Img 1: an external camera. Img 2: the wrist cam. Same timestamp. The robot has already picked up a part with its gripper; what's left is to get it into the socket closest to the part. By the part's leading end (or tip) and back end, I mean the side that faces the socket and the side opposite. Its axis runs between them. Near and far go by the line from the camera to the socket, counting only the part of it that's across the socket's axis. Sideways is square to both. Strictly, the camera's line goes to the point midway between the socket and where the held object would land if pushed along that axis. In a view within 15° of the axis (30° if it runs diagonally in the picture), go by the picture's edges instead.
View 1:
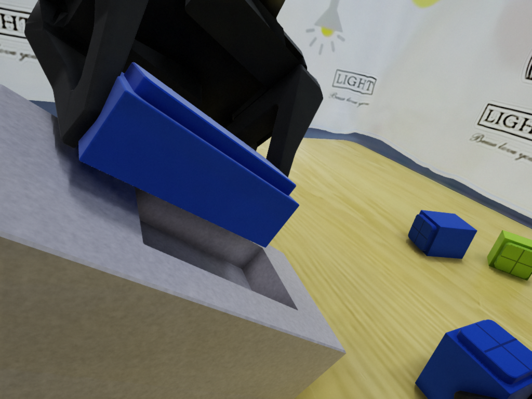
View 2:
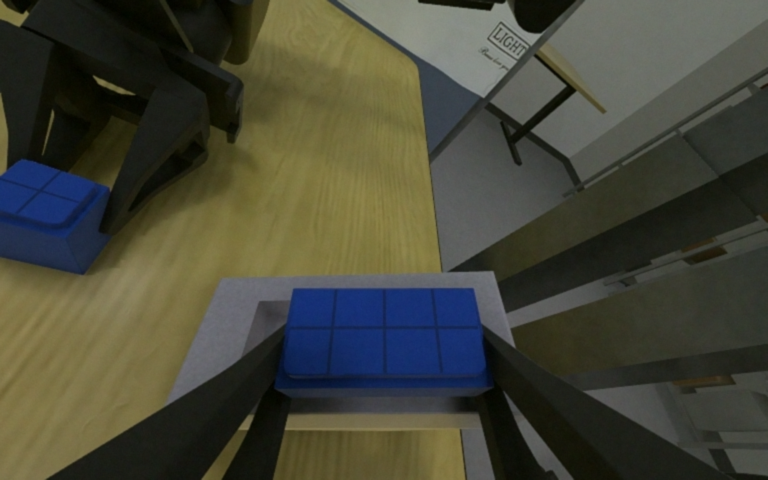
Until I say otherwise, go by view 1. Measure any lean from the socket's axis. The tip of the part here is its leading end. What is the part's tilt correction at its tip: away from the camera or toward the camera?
The tip needs 2° away from the camera.
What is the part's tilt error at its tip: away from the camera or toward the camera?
The tip is off by 2° toward the camera.
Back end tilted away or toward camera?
away
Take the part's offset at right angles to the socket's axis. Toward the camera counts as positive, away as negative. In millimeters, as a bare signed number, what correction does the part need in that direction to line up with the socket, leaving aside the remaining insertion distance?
-7.3
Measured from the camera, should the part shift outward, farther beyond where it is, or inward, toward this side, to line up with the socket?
Outward
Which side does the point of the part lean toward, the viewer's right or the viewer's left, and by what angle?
The viewer's right, 6°
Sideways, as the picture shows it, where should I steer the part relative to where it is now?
Further right
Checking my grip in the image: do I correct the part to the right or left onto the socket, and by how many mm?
Right, 23.7 mm
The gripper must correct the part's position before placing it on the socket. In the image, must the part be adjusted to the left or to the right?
To the right
